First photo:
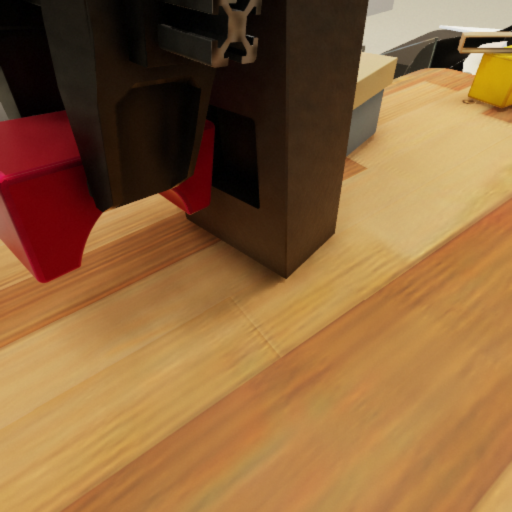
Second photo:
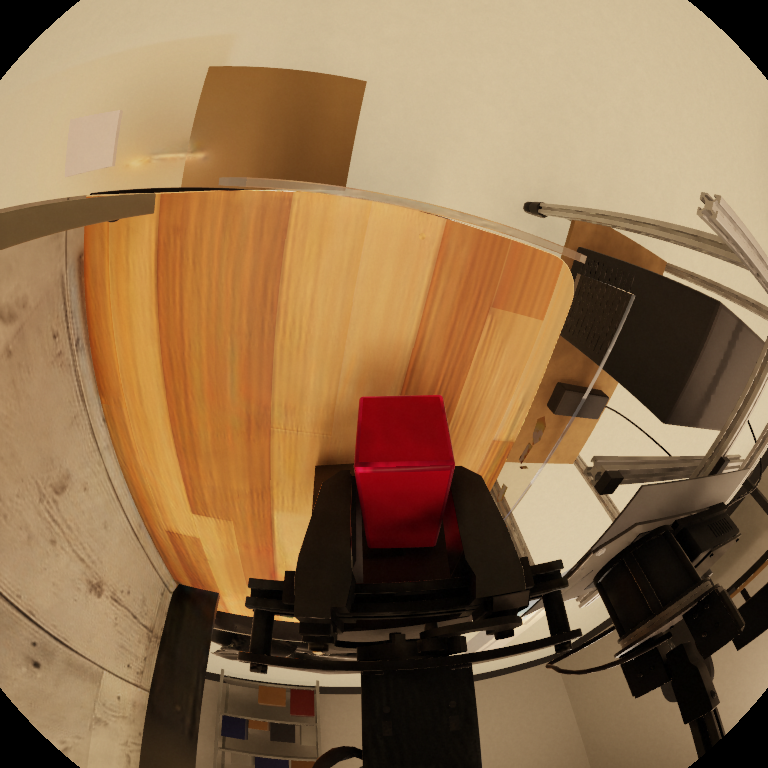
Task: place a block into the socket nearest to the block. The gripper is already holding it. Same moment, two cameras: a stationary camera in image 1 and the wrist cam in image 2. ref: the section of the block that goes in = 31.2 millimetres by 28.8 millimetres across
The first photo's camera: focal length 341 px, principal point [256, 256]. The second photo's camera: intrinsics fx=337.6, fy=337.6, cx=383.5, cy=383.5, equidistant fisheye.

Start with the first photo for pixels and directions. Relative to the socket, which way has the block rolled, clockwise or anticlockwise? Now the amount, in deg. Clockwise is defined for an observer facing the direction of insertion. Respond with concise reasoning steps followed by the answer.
Across its leading end, its midline runs from [185, 189] to [186, 106]
Matched to the socket, that would run from [188, 191] to [182, 105]
So it's rolled about 6° clockwise
Answer: clockwise, 6 deg
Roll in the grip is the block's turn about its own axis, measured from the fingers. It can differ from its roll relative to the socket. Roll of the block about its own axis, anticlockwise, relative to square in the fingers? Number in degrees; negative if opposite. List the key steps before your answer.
Across its leading end, its midline runs from [185, 189] to [186, 106]
Square in the fingers, that would run from [186, 189] to [185, 106]
So it's rolled about 2° clockwise
Answer: -2
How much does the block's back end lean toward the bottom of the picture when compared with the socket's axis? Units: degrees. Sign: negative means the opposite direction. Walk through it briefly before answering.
Leading end at [186, 151]
50 mm back along its center line: [38, 198]
If it were straight, that would be at [49, 222]
The difference has a component of 25.6 px toward the top of the picture
At about 4.0 px/mm, that's 25.6 / 4.0 = 6.4 mm
Its back end leans asin(6.4 / 50) = 7° that way, so its leading end points toward the bottom of the picture
Answer: -7
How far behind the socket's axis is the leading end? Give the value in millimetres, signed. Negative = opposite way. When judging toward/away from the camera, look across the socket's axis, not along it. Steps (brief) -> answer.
The first photo: leading end at [186, 151], socket at [224, 155]
The second photo: leading end at [401, 517], socket at [368, 528]
Let g be the gap along the axis, d the offset away from the first photo's camera, and s the offset downward in the first photo
s ≈ -7.2 mm
In the first photo it looks 11.4 mm out along the axis: 0.82 g + 0.57 d + 0.02 s = 11.4
In the second photo it looks 14.7 mm across the axis (right is positive): 0.84 d - 0.55 s = 14.7
Solving: g = 5.2 mm, d = 12.8 mm
Answer: 12.8
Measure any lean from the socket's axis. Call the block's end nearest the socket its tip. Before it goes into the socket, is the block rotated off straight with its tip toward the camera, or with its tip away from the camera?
It's rotated with its tip away from the camera.
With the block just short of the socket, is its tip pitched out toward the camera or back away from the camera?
Back away from the camera
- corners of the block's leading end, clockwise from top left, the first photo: [158, 92], [217, 122], [212, 206], [162, 173]
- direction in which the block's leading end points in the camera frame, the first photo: [0.65, -0.44, 0.63]
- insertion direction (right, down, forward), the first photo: [0.67, -0.55, 0.50]
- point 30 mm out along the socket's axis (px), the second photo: [364, 484]
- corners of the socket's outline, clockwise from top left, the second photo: [335, 504], [397, 499], [406, 555], [336, 560]
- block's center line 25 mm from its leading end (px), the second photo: [401, 488]
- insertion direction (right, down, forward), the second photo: [0.02, 0.86, 0.50]
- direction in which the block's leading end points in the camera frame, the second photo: [0.03, 0.76, 0.65]
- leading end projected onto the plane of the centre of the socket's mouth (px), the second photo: [400, 524]
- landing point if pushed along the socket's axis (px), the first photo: [196, 145]
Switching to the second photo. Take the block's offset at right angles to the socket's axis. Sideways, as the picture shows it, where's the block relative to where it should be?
Too far right
